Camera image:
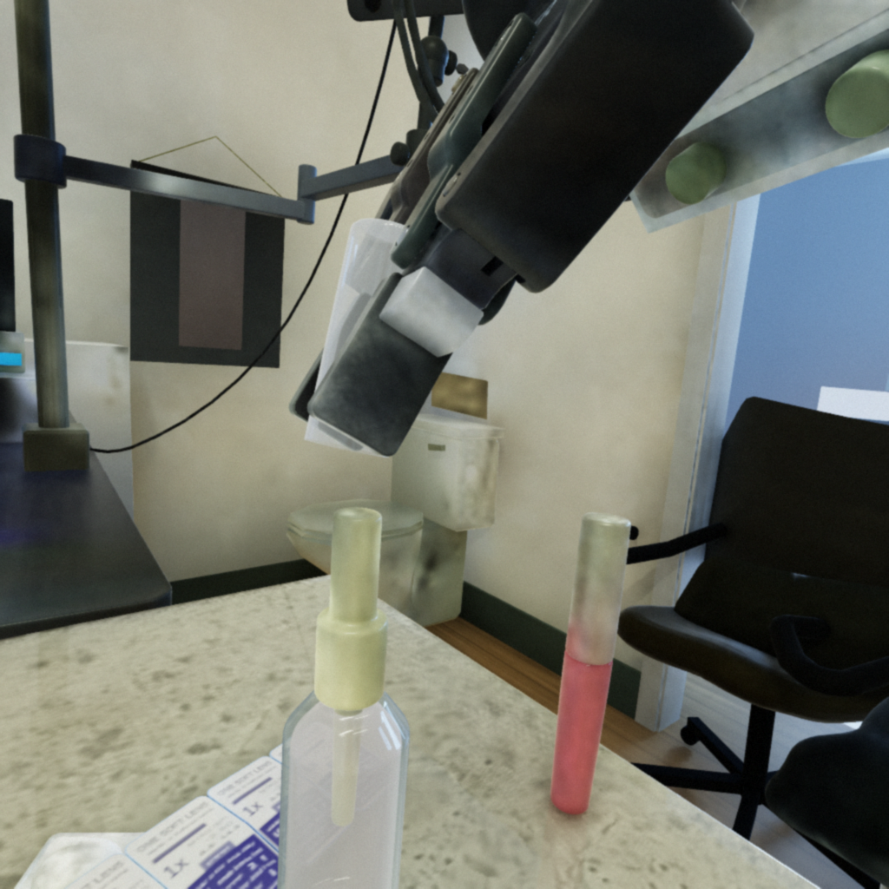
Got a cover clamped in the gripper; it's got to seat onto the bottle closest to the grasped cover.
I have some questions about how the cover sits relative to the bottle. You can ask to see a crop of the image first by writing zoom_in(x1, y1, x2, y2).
zoom_in(280, 420, 410, 550)
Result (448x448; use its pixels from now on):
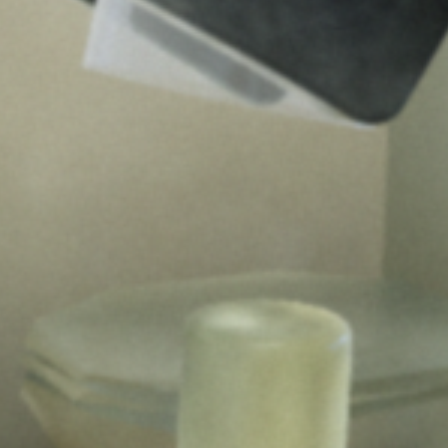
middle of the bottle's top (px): (268, 318)
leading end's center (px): (229, 96)
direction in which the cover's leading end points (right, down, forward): [-0.22, 0.98, 0.01]
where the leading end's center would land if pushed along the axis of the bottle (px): (218, 305)
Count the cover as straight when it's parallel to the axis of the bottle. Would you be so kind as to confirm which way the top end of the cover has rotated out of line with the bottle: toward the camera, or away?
Away
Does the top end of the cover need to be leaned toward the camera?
Yes
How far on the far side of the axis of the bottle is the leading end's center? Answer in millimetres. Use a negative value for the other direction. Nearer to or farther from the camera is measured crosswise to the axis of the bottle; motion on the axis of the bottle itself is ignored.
2.9
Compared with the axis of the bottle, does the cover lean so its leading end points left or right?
left
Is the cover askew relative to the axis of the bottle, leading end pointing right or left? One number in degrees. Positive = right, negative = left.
-9
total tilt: 12 degrees
